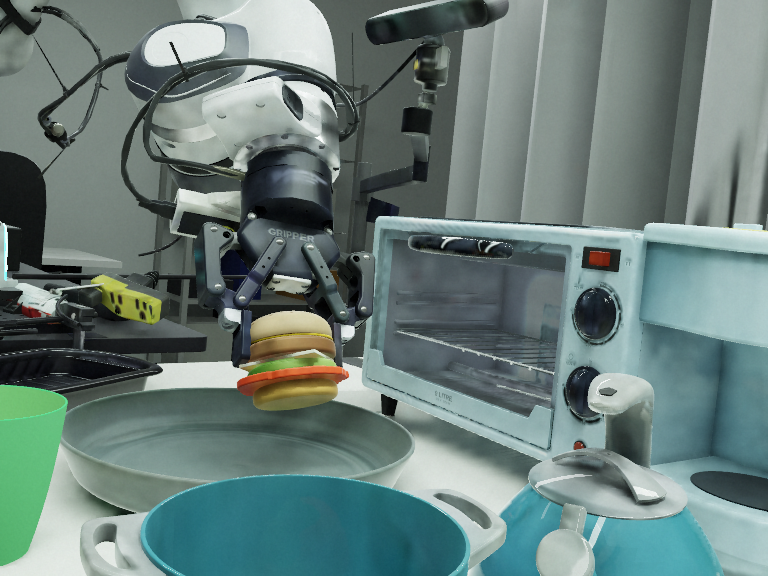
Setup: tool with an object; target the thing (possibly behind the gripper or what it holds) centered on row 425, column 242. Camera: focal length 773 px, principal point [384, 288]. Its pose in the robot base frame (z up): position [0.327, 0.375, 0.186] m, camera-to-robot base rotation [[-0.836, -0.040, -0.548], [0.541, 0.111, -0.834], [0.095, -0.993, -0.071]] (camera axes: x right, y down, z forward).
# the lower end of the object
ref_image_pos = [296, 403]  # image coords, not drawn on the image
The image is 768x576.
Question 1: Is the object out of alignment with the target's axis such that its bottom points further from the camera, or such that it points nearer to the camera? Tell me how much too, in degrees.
23° nearer
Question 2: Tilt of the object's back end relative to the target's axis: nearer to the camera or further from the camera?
further
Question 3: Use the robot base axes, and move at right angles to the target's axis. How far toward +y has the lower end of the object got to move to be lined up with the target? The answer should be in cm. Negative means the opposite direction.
-2.0
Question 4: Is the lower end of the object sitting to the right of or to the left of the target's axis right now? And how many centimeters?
3.7 cm right
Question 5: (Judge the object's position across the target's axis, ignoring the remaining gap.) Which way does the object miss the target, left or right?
right
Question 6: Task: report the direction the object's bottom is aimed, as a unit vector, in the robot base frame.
[0.00, 0.42, -0.91]
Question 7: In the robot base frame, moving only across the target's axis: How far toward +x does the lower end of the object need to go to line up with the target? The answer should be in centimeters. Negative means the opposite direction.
3.1
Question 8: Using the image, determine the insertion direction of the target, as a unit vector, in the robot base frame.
[0.00, 0.00, -1.00]
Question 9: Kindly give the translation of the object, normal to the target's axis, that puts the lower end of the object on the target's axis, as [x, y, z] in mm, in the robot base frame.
[31.2, -19.7, 0.0]
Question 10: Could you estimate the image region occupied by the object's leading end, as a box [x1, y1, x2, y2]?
[255, 394, 336, 411]
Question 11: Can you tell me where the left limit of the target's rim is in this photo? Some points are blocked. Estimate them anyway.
[65, 414]
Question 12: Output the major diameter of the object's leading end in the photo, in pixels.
82
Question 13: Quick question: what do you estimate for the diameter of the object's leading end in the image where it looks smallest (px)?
13
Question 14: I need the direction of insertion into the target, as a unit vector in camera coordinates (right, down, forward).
[-0.09, 0.99, 0.07]
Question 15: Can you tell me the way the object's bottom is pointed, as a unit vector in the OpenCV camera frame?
[0.14, 0.95, -0.29]
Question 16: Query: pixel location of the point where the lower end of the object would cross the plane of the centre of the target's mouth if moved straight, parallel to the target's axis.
[293, 430]
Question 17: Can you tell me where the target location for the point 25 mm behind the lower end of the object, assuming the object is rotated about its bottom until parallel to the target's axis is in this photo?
[299, 369]
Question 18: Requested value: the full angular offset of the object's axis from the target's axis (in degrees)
25
